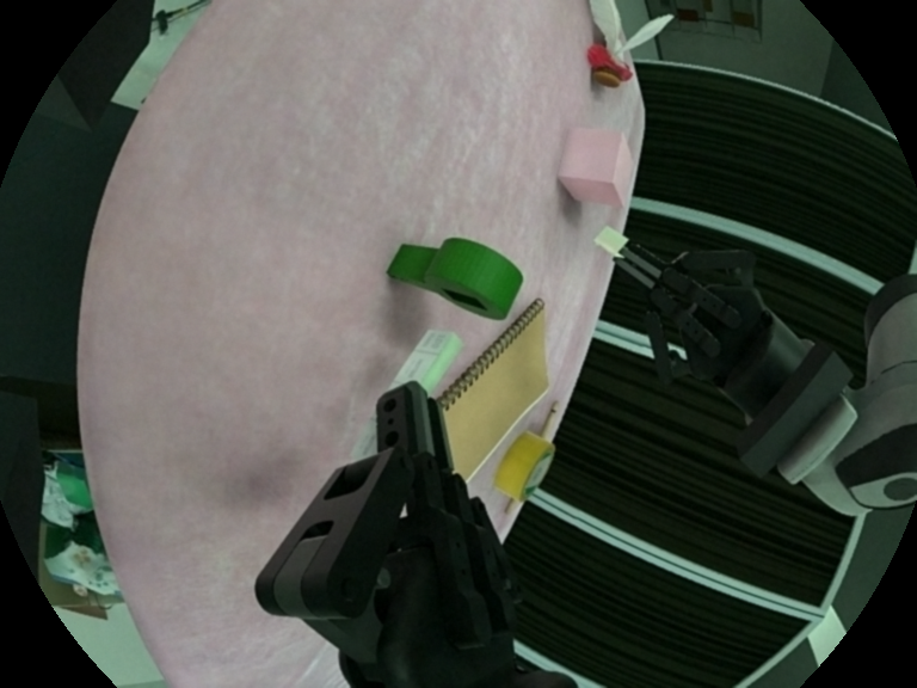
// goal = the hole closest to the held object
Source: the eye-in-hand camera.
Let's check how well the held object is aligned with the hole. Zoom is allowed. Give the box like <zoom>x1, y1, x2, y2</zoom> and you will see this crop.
<zoom>390, 270, 530, 410</zoom>
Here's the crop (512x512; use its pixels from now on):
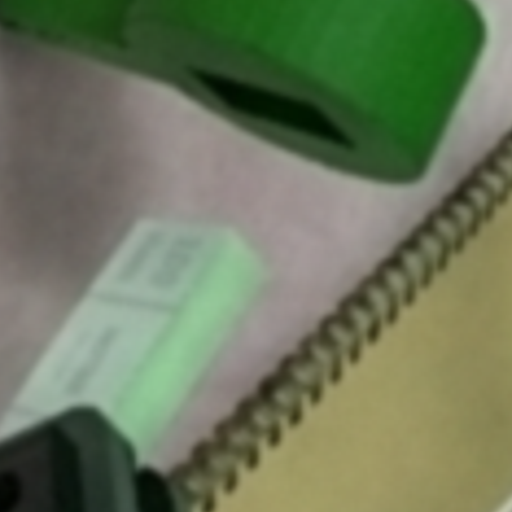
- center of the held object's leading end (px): (202, 245)
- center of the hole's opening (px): (270, 107)
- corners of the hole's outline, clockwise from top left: (180, 64), (315, 104), (361, 151), (231, 109)
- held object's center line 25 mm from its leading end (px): (109, 391)
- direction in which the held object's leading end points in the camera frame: [0.48, -0.79, 0.38]
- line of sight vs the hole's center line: 77 deg
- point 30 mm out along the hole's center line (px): (174, 298)
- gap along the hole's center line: 21.3 mm
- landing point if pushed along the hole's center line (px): (269, 112)
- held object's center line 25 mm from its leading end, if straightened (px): (123, 404)

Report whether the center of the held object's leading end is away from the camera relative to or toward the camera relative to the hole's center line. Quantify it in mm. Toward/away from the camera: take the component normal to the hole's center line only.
Can't tell exactly from this view: somewhere between 7.0 mm toward and 5.0 mm away. I'd look again from closer, or from another side.

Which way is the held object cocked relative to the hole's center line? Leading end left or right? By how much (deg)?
right, 5 deg

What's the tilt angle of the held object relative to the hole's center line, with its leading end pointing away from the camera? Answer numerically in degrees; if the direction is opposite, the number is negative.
+17

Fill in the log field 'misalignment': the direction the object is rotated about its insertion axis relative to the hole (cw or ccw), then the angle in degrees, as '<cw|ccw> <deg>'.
ccw 14

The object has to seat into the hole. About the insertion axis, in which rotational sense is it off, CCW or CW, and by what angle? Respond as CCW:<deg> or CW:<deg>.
CCW:14
